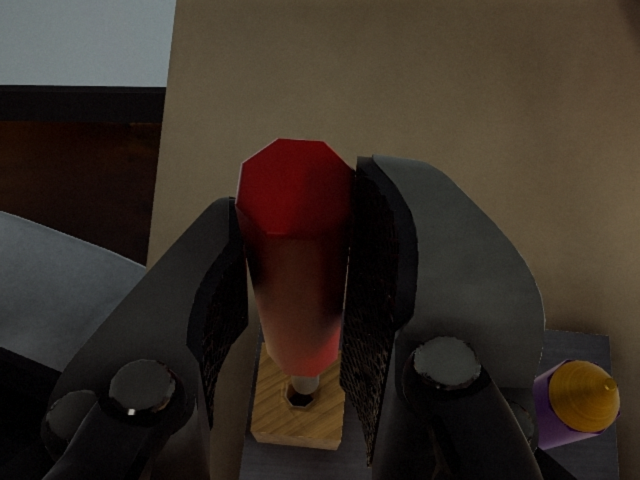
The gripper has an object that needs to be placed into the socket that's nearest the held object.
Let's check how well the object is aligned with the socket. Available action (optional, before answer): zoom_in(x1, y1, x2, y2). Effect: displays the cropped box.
zoom_in(250, 320, 350, 420)
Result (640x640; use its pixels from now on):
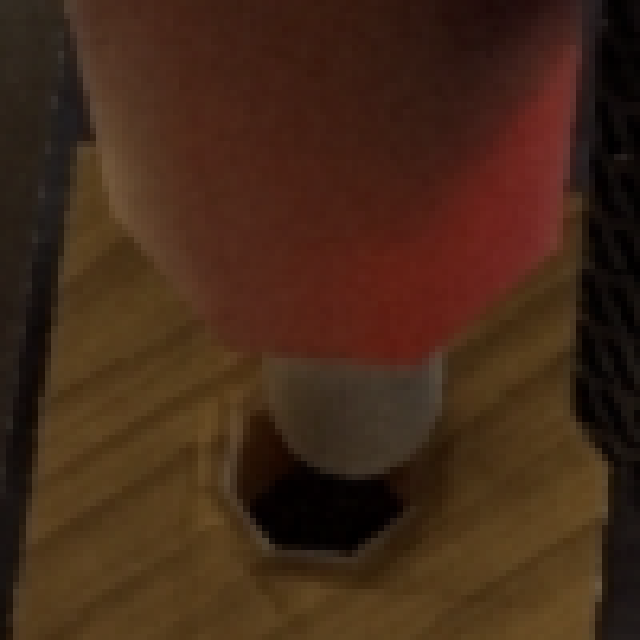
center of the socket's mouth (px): (323, 448)
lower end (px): (355, 393)
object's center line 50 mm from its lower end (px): (339, 69)
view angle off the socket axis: 10°
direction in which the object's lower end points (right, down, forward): [-0.01, 0.44, 0.90]
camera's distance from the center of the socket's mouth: 22.8 cm

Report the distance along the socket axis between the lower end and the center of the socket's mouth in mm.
Hard to tell when looking along the axis: about 0 to 18 mm. A look from the side would help.
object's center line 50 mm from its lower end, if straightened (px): (351, 151)
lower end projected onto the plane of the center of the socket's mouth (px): (356, 446)

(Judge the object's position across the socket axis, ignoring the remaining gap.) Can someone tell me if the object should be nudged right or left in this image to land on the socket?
It should be nudged left.

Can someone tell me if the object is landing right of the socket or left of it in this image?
It's landing right of it.

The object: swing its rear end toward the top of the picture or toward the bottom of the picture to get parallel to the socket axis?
down

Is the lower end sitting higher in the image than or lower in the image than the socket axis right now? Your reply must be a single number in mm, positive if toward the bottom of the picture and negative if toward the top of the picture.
-0.1
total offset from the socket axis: 1.8 mm
